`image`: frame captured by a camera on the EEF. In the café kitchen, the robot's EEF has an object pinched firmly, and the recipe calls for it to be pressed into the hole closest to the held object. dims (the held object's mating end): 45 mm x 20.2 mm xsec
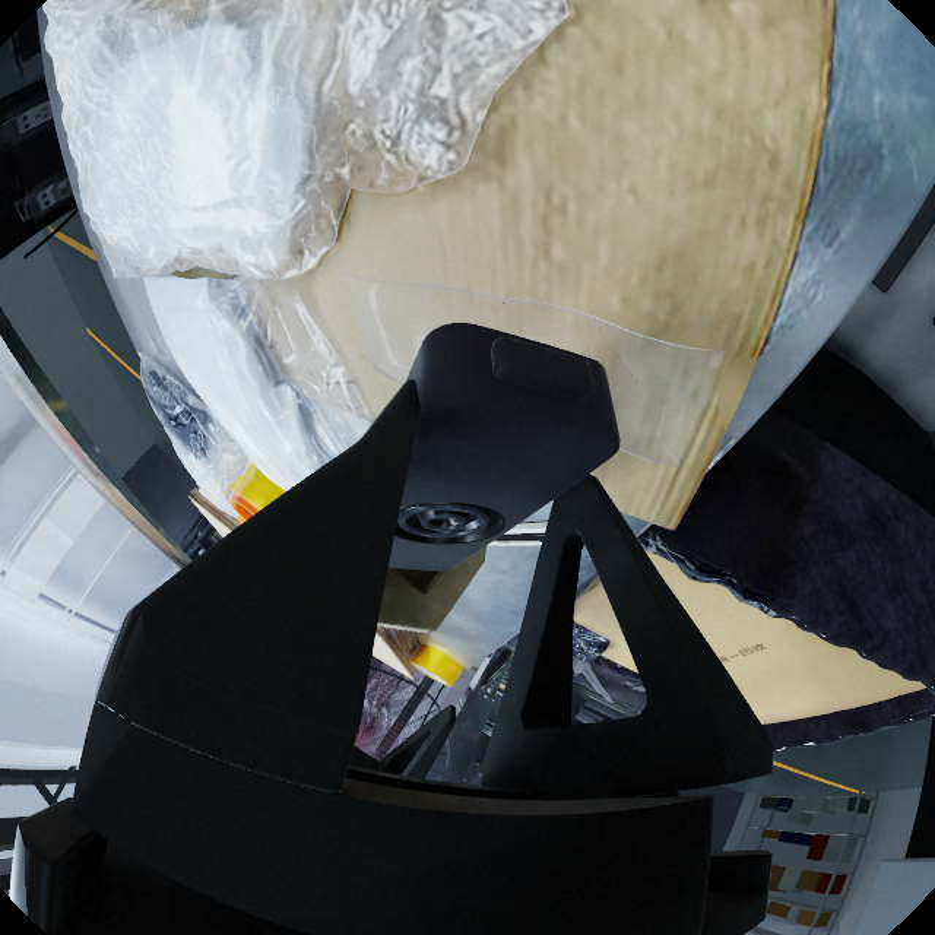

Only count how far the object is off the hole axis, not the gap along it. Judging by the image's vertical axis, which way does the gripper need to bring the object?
Up
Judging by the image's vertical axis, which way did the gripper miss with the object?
Down
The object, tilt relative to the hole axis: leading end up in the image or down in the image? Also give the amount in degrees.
1 deg down
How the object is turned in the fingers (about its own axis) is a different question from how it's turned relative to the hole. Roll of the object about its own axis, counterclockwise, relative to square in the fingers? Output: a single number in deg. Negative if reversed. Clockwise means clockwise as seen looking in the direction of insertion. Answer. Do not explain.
14
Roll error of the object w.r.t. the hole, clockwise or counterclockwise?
Counterclockwise
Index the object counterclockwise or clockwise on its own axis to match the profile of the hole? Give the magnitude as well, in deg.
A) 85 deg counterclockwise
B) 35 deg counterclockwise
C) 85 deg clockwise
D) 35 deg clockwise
D
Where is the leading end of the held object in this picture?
(399, 547)
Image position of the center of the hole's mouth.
(400, 545)
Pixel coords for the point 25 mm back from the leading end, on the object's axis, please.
(413, 531)
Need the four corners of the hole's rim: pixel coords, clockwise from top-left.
(376, 495), (453, 559), (425, 596), (345, 529)
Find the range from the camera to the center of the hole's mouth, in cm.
20.1 cm
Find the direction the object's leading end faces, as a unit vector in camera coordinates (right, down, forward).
[-0.36, 0.41, 0.84]
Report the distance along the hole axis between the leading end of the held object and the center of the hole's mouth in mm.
7.1 mm
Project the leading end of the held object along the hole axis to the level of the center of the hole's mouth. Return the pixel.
(396, 550)
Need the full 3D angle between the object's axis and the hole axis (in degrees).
1
